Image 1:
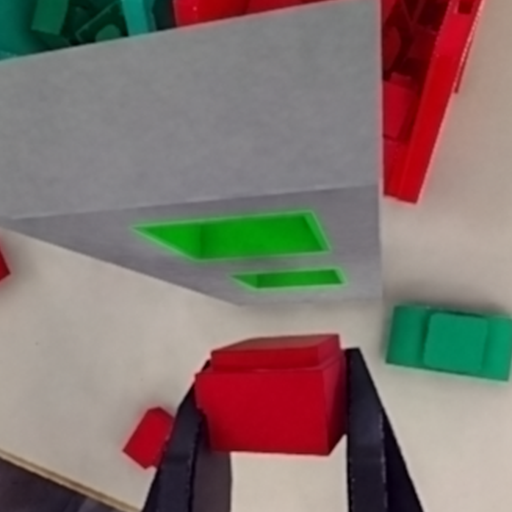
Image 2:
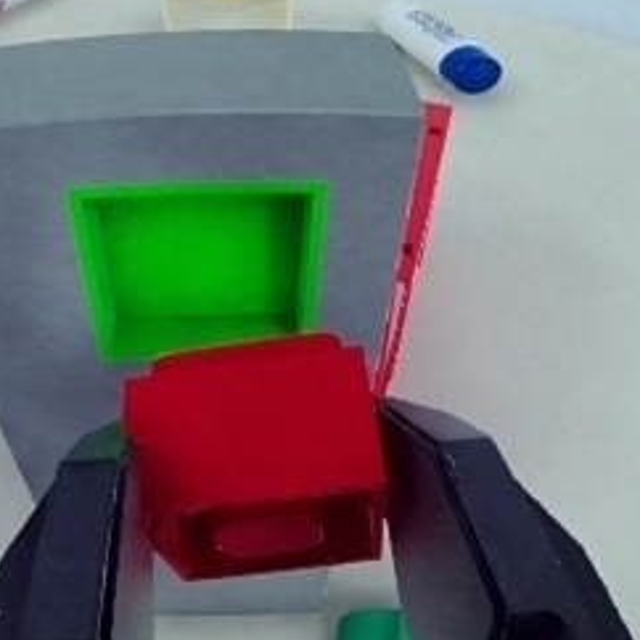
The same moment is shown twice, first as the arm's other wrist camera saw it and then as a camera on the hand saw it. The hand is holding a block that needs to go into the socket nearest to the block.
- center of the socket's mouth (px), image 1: [242, 240]
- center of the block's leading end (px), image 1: [277, 341]
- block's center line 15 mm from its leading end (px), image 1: [283, 400]
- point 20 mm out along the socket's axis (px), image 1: [244, 321]
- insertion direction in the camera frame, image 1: [-0.02, -1.00, -0.02]
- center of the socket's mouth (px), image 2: [201, 280]
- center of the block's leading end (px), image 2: [256, 390]
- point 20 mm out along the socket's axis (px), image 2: [198, 367]
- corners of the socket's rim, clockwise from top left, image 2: [80, 198], [313, 192], [300, 350], [110, 353]
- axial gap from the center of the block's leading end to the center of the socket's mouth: 0.0253 m
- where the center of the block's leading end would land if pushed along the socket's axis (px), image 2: [251, 276]
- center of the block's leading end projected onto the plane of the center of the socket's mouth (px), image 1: [275, 237]
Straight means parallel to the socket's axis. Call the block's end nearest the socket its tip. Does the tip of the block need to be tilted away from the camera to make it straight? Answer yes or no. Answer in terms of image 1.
yes
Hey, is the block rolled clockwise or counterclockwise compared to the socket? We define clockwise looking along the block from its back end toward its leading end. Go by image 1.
counterclockwise
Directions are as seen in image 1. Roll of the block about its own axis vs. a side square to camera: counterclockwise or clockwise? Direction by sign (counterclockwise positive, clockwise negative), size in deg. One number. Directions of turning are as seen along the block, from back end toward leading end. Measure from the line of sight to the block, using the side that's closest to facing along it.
22
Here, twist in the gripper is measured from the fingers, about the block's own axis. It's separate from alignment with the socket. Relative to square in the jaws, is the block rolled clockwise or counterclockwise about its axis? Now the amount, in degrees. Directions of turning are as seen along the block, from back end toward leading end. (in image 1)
9° counterclockwise
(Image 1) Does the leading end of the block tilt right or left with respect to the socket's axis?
left
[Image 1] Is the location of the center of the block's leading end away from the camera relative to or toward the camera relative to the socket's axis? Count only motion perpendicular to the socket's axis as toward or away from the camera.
toward
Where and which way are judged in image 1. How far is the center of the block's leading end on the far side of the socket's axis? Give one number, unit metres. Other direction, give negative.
-0.0028
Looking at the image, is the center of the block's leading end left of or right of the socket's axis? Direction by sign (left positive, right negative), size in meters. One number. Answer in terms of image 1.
-0.0081
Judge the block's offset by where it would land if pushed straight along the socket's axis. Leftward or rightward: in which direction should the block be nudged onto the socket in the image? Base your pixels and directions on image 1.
Leftward
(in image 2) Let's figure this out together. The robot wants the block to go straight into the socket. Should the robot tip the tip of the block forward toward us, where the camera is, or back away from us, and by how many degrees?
Back away from us, 9 degrees.
